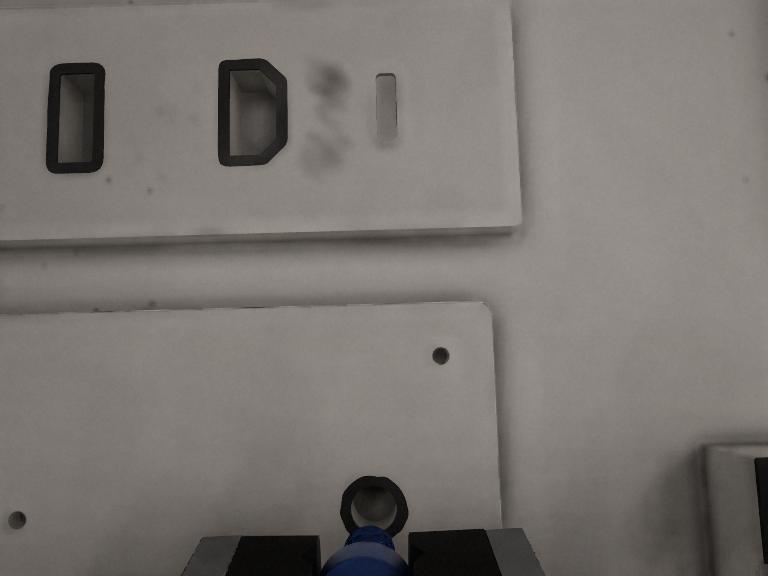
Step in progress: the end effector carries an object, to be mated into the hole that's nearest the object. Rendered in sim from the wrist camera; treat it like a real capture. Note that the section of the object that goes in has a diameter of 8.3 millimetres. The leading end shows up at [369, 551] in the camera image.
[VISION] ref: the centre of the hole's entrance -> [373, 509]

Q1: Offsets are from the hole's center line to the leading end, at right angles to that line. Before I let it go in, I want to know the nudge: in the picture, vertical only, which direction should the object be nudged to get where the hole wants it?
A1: Up
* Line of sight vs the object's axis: 13.6 deg
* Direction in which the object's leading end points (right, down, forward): [0.00, 0.14, 0.99]
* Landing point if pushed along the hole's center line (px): [372, 521]
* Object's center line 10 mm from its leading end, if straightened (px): [367, 570]
